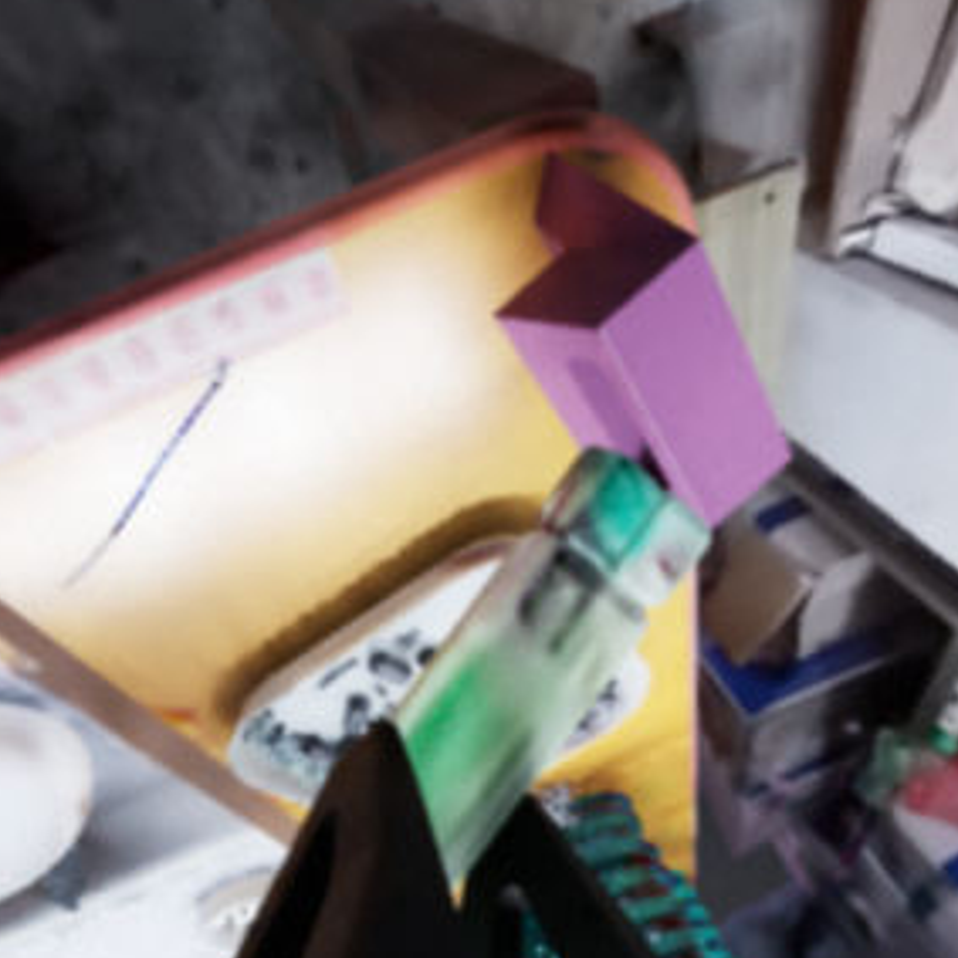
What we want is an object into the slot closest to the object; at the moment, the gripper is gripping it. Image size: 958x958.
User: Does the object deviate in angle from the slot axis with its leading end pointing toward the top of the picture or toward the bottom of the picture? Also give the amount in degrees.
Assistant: 13° up

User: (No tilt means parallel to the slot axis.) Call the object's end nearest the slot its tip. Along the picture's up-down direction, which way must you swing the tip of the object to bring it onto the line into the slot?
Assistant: Downward

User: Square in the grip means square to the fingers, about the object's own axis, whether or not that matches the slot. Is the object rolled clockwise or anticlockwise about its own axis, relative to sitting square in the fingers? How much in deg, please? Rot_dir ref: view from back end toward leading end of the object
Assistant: 7° clockwise

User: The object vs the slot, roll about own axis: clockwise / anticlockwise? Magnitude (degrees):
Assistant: 2° anticlockwise

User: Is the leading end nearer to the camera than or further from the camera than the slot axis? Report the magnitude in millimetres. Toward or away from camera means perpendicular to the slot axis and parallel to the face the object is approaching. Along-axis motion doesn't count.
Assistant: 12 mm nearer

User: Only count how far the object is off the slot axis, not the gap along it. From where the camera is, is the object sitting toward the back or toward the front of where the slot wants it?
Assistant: front
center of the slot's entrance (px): [618, 426]
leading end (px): [659, 485]
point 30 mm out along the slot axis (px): [495, 535]
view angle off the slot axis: 72°
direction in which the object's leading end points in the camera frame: [0.58, -0.81, -0.06]
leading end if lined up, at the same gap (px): [596, 446]
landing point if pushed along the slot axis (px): [684, 462]
